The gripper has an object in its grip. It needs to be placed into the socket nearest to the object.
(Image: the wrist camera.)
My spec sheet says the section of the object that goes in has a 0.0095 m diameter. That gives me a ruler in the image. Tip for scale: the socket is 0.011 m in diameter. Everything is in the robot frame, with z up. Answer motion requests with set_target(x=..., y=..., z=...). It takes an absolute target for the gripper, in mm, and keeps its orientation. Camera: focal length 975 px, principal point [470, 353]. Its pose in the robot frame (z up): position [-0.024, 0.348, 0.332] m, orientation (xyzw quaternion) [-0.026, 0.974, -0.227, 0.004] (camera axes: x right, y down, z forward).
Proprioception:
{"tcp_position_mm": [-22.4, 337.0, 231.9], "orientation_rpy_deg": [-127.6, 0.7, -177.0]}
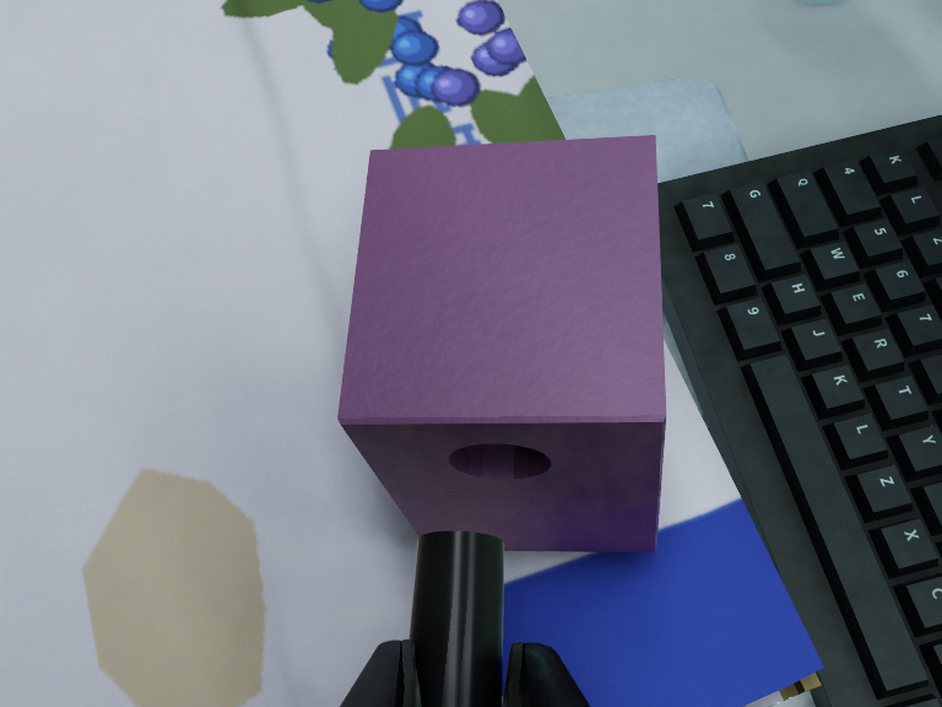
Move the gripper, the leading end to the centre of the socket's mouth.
set_target(x=-26.1, y=328.2, z=232.2)
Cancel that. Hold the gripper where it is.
set_target(x=-22.4, y=337.0, z=231.9)
